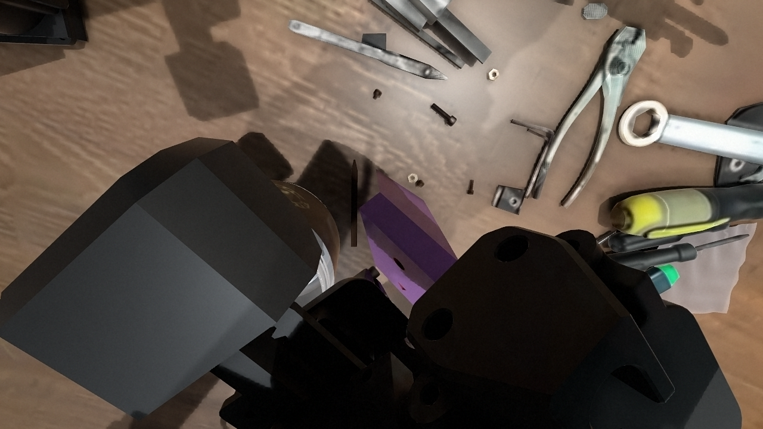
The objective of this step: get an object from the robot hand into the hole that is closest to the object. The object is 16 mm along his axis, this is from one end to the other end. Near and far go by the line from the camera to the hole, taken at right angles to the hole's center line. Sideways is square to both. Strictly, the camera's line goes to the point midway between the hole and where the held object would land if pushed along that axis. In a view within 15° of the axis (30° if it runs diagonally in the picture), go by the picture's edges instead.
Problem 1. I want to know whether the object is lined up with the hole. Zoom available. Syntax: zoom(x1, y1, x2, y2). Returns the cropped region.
zoom(330, 220, 430, 320)
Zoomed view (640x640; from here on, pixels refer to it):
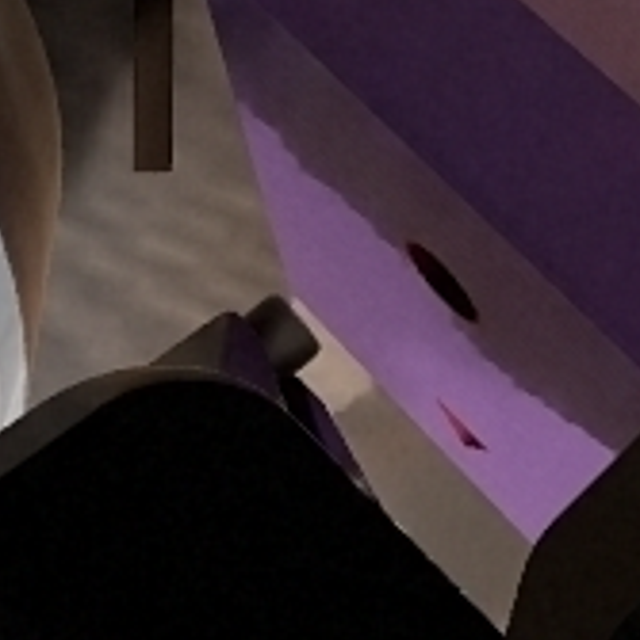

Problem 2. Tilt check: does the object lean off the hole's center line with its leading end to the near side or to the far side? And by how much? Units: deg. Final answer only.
Near side, 12.4°

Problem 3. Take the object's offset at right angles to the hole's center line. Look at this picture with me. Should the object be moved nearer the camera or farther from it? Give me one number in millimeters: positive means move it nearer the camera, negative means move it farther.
-3 mm

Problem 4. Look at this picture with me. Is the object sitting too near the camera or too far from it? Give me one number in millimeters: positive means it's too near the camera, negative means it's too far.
+3 mm

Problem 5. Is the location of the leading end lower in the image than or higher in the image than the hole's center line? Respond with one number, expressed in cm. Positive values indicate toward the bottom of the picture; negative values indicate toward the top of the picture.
-0.6

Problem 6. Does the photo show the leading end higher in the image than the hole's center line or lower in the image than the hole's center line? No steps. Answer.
Higher

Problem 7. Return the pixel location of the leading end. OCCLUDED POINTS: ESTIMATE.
[299, 318]

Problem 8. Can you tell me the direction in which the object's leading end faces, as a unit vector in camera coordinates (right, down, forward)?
[0.77, -0.64, 0.07]

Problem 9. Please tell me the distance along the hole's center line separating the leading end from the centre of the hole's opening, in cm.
1.2 cm

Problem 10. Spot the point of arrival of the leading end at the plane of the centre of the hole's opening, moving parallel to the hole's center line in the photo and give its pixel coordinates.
[405, 228]
